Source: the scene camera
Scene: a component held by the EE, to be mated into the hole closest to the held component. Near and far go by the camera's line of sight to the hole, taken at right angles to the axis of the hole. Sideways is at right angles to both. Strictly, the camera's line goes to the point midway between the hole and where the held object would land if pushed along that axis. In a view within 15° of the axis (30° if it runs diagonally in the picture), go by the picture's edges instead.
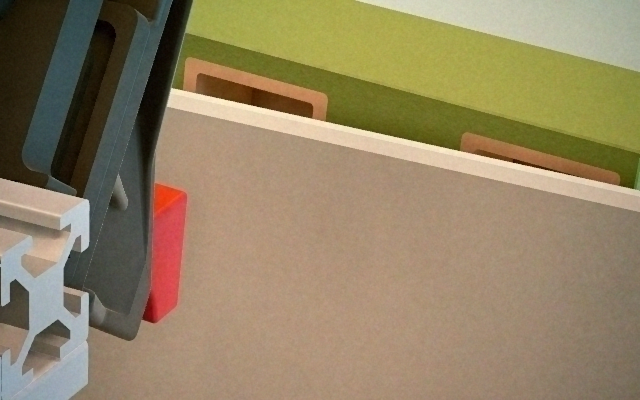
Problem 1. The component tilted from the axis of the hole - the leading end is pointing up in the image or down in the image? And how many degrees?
0°
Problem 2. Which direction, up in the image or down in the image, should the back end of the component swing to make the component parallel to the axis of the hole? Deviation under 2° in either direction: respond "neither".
neither
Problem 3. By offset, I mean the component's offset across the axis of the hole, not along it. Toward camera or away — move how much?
3.6 mm toward the camera.
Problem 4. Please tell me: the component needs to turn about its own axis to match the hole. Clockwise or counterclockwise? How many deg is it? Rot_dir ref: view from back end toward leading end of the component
1° counterclockwise
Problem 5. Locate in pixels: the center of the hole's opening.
[248, 146]
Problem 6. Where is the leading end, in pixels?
[126, 231]
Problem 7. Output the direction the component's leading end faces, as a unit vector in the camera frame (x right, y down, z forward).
[0.41, -0.35, 0.84]
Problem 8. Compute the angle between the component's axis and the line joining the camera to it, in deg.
38
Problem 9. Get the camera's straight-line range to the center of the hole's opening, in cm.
47.4 cm
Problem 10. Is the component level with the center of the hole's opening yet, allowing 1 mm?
no
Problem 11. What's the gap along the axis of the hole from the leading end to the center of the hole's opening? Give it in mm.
53.9 mm
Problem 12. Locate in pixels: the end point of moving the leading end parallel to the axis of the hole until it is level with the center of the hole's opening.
[237, 151]
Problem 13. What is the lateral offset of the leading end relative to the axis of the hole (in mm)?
3.6
